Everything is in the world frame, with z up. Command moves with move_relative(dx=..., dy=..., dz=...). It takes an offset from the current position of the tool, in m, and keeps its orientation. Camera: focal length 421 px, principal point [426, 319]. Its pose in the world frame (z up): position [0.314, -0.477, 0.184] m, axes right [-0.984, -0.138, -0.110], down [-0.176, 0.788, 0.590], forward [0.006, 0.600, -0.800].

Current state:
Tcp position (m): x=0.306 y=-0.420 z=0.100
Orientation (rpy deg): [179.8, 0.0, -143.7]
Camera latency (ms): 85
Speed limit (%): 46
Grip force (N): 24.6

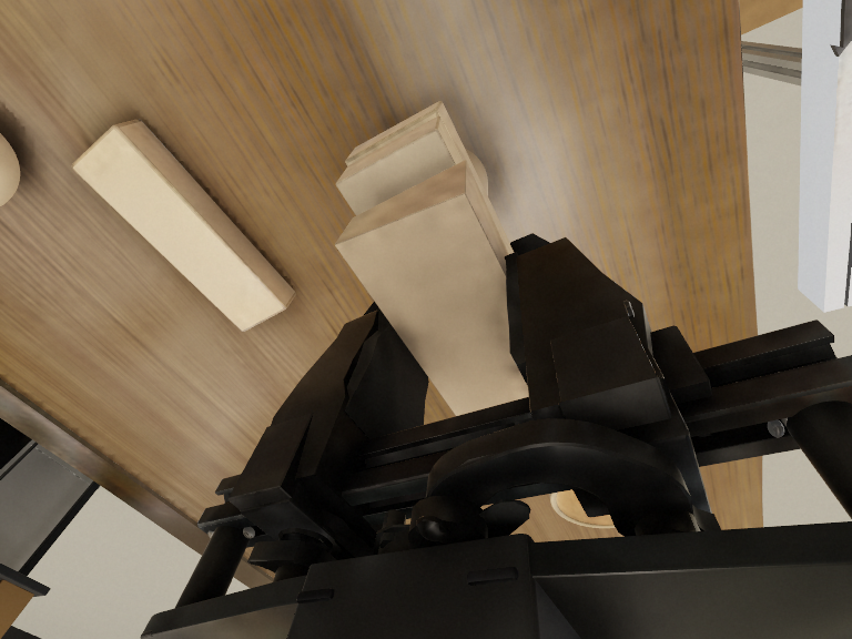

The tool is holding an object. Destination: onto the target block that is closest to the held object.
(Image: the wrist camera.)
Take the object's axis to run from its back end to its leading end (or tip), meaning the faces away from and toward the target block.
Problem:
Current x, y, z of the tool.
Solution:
x=0.306 y=-0.420 z=0.100
